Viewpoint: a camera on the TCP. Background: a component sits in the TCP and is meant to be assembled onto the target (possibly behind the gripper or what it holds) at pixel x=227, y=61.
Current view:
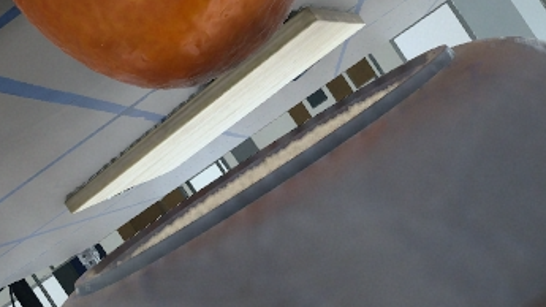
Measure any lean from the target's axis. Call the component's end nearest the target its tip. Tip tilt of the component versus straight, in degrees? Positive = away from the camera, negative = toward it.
-5°
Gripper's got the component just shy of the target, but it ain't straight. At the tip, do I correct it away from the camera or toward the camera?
Away
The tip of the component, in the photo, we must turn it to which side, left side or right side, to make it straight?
left
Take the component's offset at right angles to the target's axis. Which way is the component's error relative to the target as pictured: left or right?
Left
